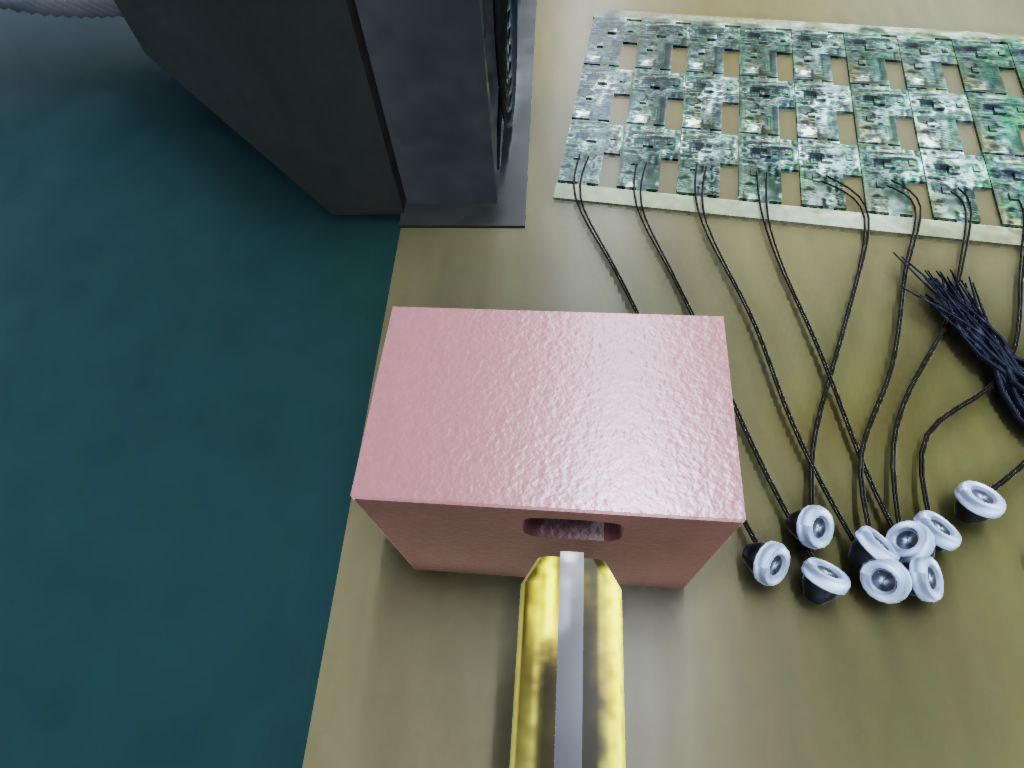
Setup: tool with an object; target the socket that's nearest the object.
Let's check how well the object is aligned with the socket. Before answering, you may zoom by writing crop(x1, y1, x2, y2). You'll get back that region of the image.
crop(350, 358, 760, 768)
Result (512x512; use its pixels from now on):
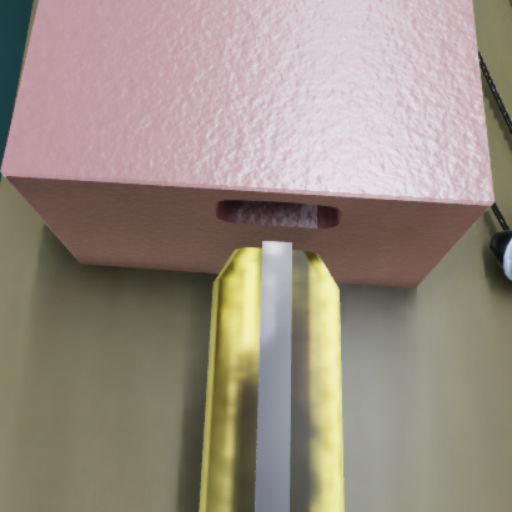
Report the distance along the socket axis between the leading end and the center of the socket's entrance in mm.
9 mm
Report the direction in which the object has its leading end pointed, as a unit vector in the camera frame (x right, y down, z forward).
[0.07, -0.86, 0.51]
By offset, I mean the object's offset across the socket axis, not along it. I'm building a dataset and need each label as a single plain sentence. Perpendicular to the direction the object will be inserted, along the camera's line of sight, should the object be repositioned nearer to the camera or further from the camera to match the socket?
It should be repositioned further from the camera.
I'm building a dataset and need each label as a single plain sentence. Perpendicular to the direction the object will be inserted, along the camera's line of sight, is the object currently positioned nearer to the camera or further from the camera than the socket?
It is positioned nearer to the camera.
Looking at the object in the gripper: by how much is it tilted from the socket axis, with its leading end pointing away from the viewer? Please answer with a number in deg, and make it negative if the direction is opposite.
+1
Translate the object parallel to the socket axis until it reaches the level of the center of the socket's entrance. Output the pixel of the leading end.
(278, 196)
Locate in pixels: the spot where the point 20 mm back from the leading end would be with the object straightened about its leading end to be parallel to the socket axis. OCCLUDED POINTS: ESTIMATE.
(271, 393)
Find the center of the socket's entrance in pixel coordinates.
(277, 214)
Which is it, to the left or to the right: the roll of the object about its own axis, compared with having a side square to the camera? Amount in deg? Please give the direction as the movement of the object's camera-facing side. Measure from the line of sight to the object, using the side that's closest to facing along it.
2° right
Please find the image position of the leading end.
(276, 252)
